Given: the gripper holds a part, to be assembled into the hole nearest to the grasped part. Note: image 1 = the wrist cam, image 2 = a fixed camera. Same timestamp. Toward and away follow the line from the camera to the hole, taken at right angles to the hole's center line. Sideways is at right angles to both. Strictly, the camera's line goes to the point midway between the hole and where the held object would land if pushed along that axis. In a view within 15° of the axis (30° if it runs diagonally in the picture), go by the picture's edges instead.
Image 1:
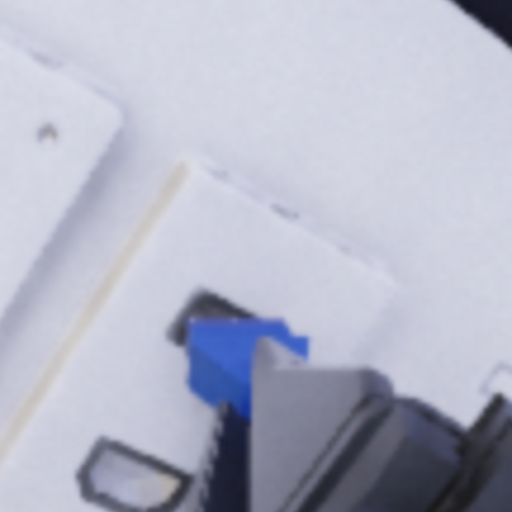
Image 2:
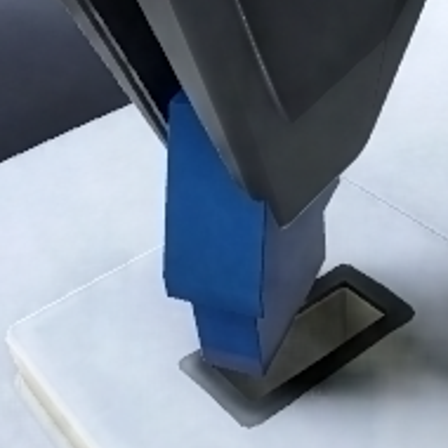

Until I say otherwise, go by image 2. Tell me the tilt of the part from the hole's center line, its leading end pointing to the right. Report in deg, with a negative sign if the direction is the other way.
1

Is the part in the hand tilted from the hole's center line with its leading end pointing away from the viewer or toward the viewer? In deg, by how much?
0°

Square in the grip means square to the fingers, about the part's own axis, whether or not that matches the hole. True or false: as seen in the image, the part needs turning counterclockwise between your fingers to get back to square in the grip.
False

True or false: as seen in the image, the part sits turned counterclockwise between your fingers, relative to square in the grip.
True

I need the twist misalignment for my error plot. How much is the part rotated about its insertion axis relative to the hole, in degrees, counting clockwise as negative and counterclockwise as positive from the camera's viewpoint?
29°

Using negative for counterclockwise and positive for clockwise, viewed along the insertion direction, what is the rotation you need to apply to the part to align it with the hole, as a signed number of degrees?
+29°

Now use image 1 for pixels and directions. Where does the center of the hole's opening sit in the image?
(232, 337)

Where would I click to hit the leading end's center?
(234, 335)

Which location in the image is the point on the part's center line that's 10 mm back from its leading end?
(247, 360)

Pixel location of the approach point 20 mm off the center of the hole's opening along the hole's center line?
(260, 391)

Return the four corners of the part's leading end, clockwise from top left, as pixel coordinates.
(186, 320), (283, 318), (279, 349), (184, 351)

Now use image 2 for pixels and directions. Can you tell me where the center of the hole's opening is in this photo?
(301, 337)

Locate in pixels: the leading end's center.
(268, 306)

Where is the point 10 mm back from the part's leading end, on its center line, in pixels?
(259, 231)

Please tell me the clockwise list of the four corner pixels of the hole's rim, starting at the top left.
(208, 362), (344, 279), (390, 312), (251, 404)

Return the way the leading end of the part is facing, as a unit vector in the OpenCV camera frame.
[0.10, 0.73, 0.67]

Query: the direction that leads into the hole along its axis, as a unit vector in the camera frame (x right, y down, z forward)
[0.08, 0.74, 0.67]

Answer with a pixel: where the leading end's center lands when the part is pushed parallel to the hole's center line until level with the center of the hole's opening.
(271, 338)

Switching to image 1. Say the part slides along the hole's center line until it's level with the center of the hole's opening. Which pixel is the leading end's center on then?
(228, 323)
